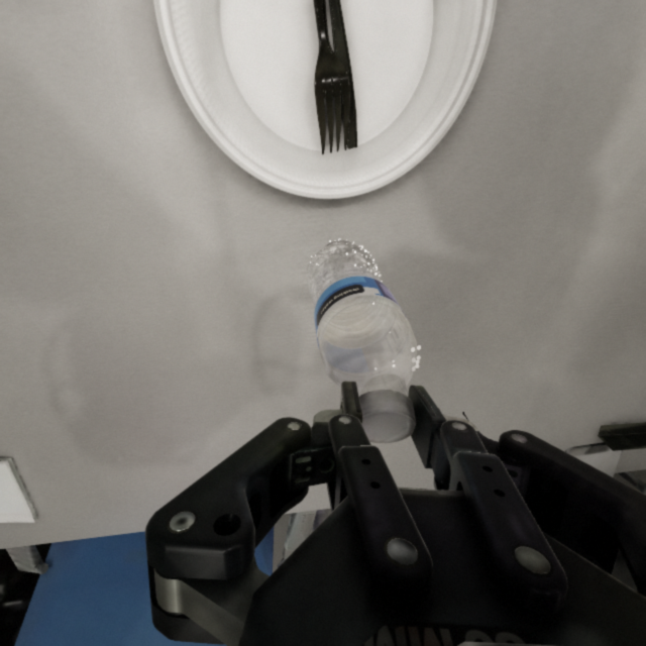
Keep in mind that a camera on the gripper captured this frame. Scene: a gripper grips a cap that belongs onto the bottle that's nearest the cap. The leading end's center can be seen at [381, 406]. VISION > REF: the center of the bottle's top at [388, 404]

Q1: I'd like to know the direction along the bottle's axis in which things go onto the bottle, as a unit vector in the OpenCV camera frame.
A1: [-0.09, -0.50, 0.86]

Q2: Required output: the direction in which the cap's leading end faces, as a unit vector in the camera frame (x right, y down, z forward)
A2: [0.04, -0.68, 0.73]

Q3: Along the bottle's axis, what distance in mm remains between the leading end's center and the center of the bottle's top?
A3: 5.3 mm

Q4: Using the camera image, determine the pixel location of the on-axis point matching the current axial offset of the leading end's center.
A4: [390, 411]

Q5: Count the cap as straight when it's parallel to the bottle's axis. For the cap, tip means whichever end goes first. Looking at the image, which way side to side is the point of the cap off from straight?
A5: Right

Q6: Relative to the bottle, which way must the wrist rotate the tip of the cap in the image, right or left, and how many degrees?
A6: Left, 11 degrees

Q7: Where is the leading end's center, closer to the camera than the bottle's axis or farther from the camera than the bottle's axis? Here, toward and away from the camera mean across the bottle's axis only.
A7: Closer

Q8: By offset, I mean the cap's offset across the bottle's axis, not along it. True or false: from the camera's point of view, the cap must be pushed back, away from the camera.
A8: True

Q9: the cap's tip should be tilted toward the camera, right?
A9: no

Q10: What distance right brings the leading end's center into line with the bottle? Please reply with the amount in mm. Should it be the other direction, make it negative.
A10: 3.2
